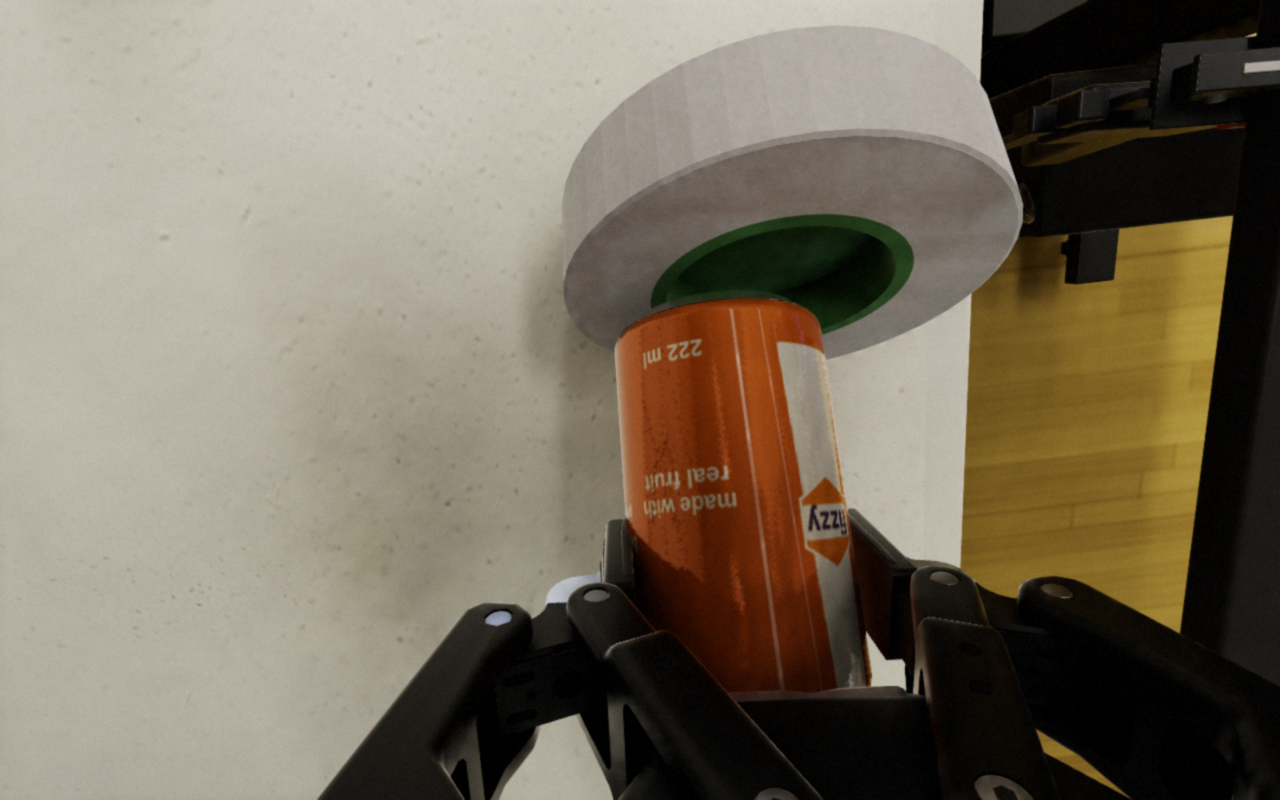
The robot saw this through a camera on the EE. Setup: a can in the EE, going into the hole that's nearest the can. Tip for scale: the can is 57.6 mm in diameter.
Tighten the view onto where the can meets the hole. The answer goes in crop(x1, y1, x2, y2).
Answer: crop(320, 40, 1080, 800)
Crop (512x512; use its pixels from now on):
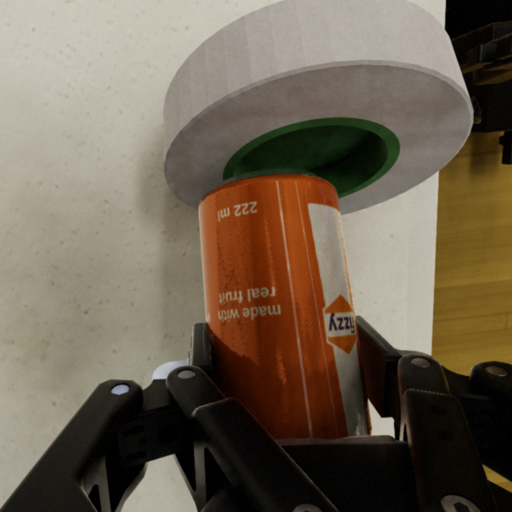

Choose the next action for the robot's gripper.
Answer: Swing the can's back end 7 degrees toward the camera, pivoting on its leading end. Shift the can 1.9 cm right. Then push it straight in.
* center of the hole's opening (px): (307, 171)
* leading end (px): (264, 189)
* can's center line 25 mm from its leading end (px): (270, 247)
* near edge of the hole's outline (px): (306, 128)
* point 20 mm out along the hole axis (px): (314, 215)
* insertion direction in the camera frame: [-0.06, -0.94, 0.33]
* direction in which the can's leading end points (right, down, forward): [-0.07, -0.97, 0.21]
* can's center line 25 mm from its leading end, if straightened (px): (271, 245)
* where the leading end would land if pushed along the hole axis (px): (263, 178)
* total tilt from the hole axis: 7 degrees
